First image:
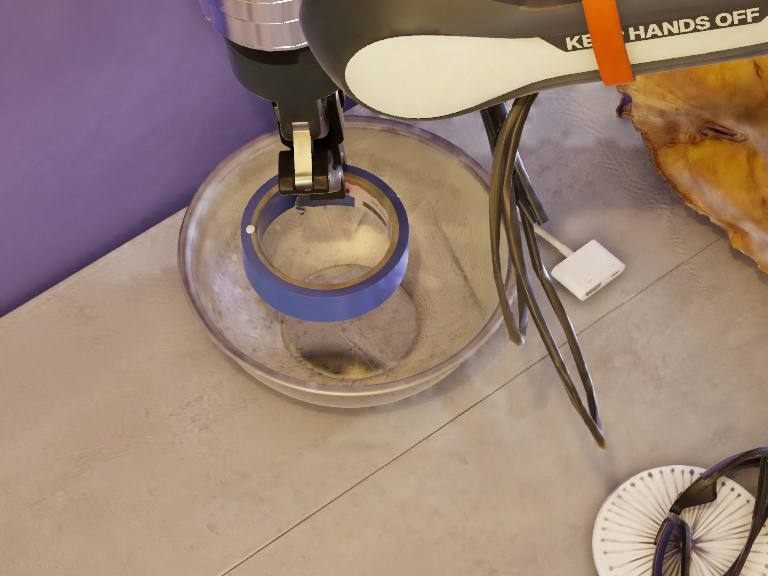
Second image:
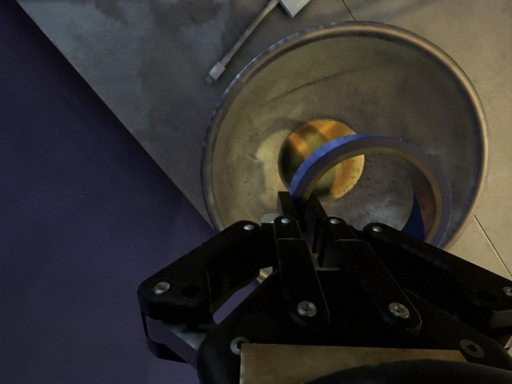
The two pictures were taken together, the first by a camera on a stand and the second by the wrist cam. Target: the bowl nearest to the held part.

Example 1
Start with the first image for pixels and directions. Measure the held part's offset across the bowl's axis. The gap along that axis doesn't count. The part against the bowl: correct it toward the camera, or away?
away
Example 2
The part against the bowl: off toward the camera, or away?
toward the camera
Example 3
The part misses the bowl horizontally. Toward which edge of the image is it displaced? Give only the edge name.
left
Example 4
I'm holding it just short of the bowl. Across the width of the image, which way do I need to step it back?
To the right.
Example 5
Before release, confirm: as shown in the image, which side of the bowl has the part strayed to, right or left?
Left
